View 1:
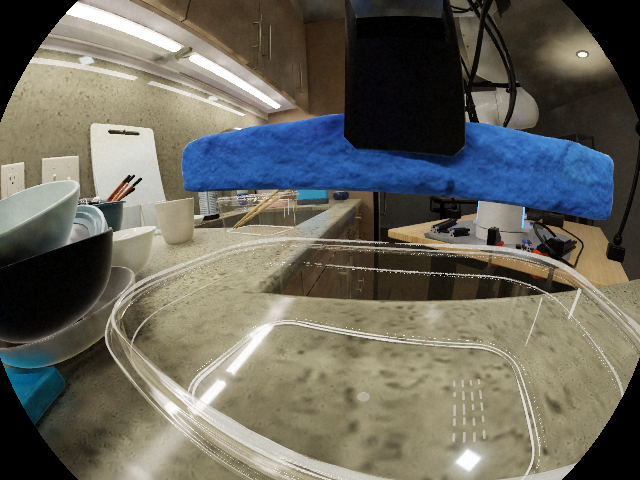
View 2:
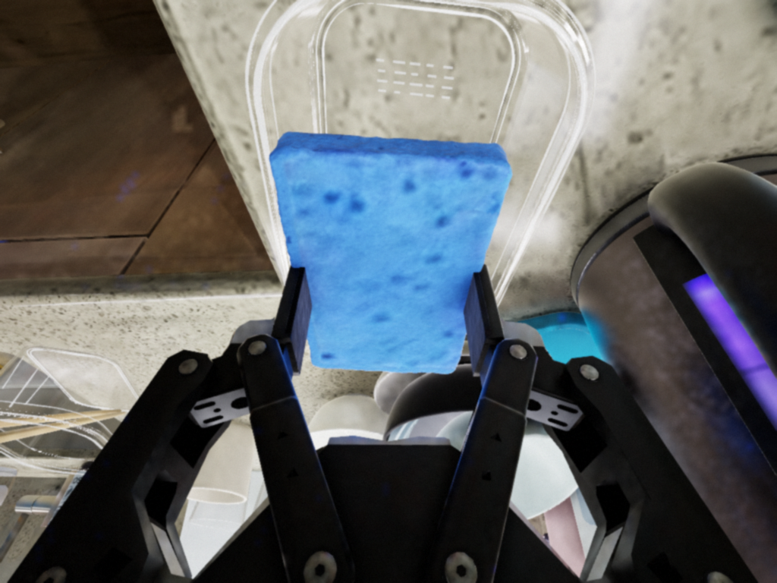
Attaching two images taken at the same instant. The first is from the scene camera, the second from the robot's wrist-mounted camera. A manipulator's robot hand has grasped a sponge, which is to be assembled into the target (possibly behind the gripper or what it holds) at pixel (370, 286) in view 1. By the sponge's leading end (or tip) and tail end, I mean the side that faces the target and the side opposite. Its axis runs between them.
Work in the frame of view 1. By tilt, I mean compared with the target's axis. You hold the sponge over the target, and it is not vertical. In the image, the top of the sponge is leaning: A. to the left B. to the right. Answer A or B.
B

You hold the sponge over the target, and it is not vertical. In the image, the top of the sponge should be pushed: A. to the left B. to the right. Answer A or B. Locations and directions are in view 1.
A

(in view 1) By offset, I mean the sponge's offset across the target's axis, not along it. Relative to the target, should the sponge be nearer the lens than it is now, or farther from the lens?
Nearer

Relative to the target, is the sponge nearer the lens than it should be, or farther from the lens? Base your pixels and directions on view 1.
Farther

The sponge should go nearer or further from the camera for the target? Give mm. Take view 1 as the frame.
Nearer, 5 mm.

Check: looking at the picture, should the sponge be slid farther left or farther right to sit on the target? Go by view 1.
Farther left

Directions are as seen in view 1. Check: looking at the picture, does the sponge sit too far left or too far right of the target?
Too far right
